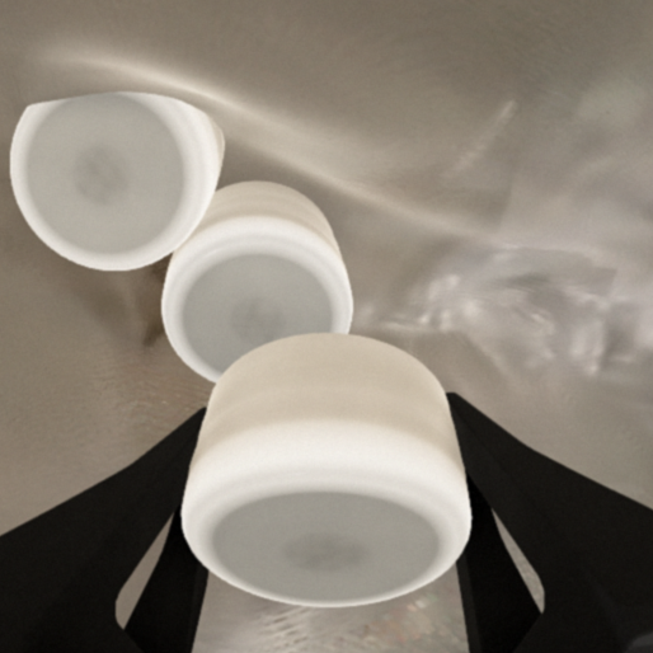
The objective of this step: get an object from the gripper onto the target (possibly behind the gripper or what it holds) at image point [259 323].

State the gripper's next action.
Tilt the object's tail end 9 degrees to the right, pivoting on its leading end. Shift the object 13.1 mm to the left and 8.8 mm toward the viewer. Then push it straight on.
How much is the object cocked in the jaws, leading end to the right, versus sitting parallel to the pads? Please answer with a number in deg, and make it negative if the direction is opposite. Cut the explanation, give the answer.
1
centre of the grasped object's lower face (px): [328, 431]
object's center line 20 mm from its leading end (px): [326, 504]
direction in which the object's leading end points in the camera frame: [0.02, -0.44, 0.90]
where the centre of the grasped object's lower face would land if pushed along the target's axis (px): [310, 344]
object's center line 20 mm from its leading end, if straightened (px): [343, 503]
